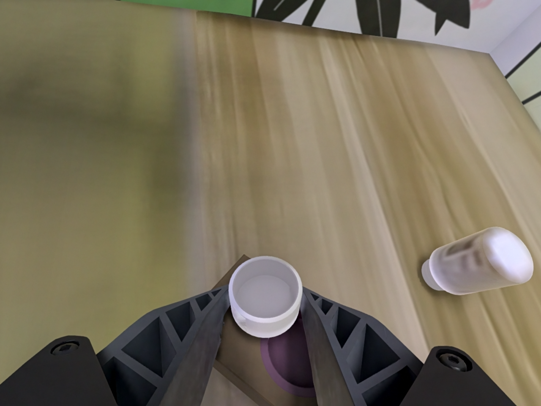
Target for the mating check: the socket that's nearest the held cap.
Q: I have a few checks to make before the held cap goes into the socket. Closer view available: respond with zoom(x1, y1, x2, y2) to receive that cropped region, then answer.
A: zoom(170, 146, 430, 406)
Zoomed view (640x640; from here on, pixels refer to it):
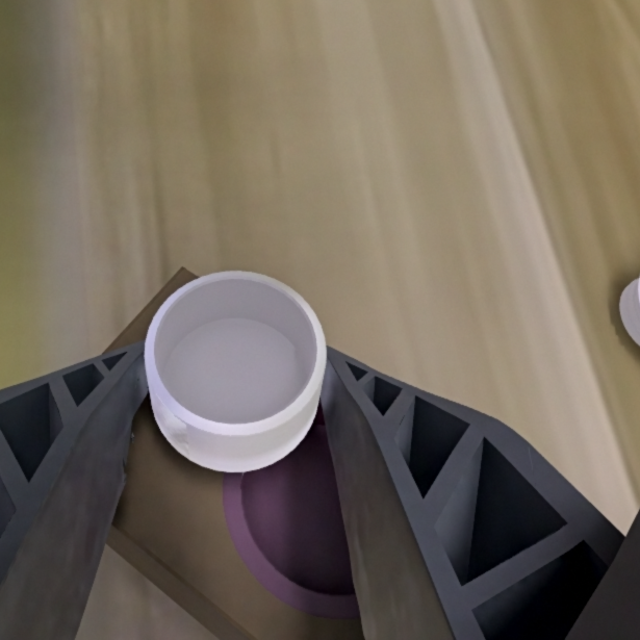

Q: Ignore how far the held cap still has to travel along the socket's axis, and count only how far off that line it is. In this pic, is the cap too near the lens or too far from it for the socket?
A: Too far

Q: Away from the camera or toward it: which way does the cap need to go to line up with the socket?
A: toward

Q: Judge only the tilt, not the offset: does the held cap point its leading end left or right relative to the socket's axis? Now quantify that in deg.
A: right, 3°

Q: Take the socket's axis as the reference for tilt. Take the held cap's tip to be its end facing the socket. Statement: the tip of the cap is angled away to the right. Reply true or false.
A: true

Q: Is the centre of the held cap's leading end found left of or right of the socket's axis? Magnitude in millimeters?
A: left, 19.4 mm

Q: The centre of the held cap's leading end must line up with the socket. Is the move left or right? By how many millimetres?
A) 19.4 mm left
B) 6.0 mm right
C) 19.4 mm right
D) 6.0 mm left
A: C

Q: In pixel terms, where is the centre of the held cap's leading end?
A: (235, 388)

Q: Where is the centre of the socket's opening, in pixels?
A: (329, 491)

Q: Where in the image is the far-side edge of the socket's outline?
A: (347, 409)

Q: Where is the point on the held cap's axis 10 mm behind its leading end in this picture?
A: (235, 357)

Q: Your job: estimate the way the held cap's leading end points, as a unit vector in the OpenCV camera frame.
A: [-0.02, 0.72, 0.70]

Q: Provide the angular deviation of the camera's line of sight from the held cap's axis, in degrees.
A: 26°

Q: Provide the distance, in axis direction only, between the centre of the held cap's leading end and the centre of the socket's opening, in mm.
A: 12.1 mm

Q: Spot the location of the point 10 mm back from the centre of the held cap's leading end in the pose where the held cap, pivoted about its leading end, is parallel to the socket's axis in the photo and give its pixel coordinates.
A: (239, 358)

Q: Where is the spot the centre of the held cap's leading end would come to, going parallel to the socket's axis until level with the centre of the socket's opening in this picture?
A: (230, 419)

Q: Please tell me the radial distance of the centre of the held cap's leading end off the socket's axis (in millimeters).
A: 20.3 mm
